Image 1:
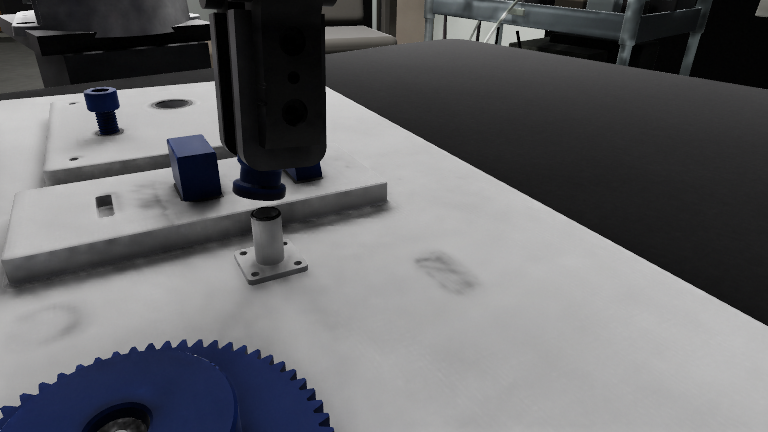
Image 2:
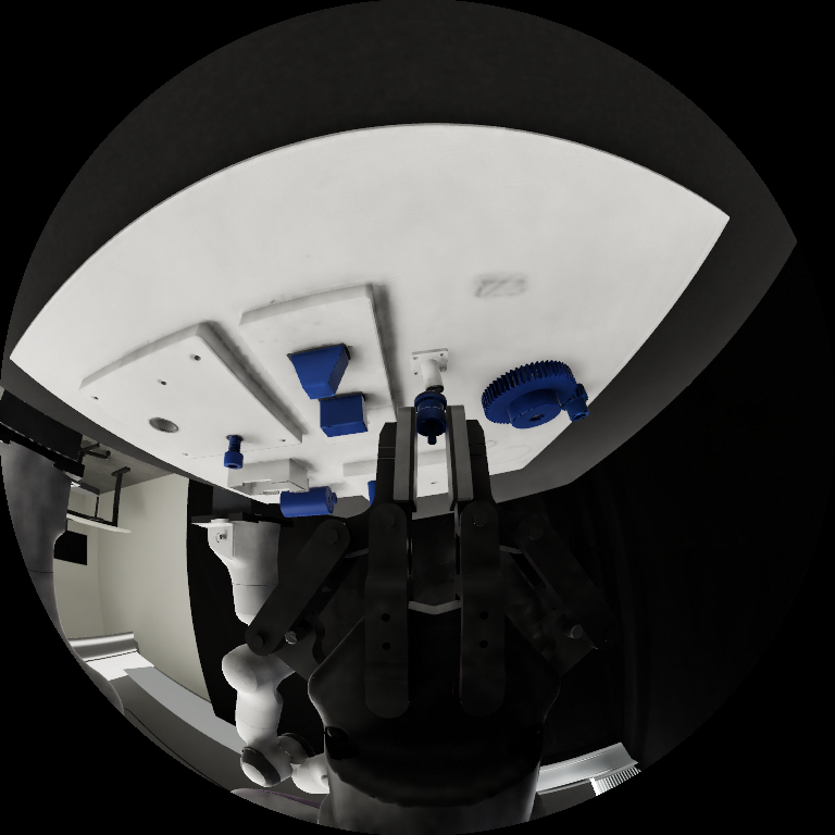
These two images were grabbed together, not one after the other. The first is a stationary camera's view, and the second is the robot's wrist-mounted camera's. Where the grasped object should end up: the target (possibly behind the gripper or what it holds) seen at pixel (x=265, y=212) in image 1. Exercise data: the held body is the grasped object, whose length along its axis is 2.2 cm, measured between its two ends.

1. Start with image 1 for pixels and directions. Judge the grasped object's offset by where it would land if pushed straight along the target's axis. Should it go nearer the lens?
Yes
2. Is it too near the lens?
No
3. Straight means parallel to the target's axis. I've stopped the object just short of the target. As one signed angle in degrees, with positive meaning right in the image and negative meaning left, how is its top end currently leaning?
11°
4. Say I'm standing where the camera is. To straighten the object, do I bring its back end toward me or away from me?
Toward
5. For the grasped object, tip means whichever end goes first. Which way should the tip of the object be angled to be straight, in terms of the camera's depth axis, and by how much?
Away from the camera, 11°
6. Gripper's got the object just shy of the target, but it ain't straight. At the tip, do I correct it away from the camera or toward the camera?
Away
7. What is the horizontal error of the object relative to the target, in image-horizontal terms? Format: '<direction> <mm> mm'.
left 1.3 mm
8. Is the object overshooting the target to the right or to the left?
left
